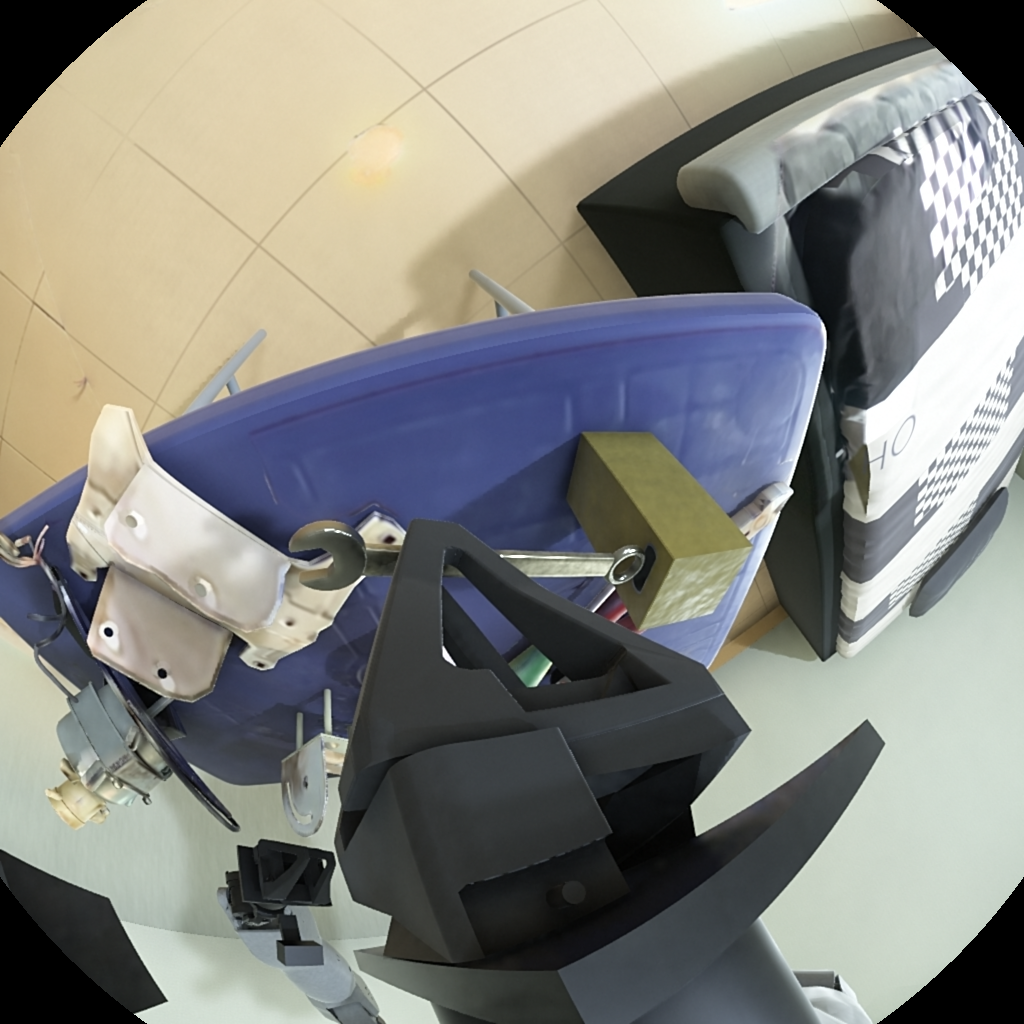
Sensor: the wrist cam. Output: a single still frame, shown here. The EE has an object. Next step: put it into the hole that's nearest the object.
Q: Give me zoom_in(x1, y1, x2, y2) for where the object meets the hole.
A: zoom_in(470, 440, 720, 690)
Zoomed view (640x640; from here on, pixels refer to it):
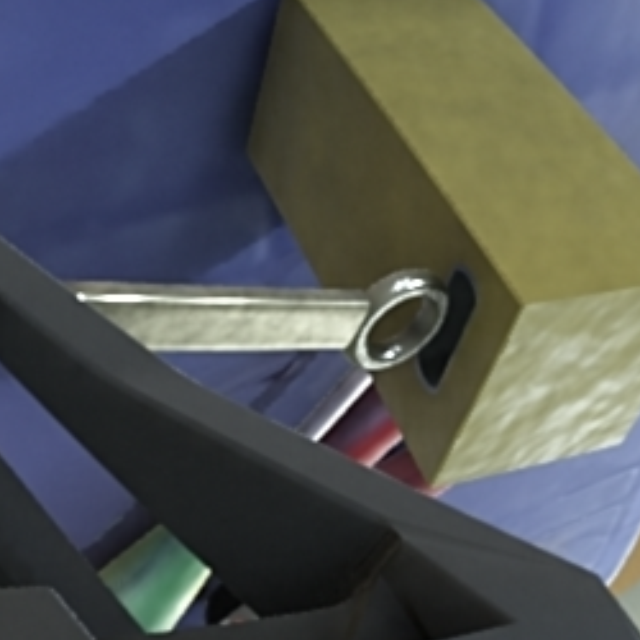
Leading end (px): (438, 319)
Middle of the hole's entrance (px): (445, 329)
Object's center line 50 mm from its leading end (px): (156, 319)
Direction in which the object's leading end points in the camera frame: [0.87, 0.07, 0.48]
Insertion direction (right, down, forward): [0.96, -0.07, 0.27]
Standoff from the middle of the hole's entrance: 1 mm
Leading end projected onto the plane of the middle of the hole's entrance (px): (444, 318)
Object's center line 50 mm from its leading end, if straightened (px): (121, 361)
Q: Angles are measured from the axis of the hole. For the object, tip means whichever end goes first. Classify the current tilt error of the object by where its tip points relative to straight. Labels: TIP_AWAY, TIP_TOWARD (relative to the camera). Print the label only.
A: TIP_AWAY
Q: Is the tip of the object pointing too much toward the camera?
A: No
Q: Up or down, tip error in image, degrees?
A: Down 5°
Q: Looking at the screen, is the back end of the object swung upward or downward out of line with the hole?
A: upward
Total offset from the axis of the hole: 2 mm
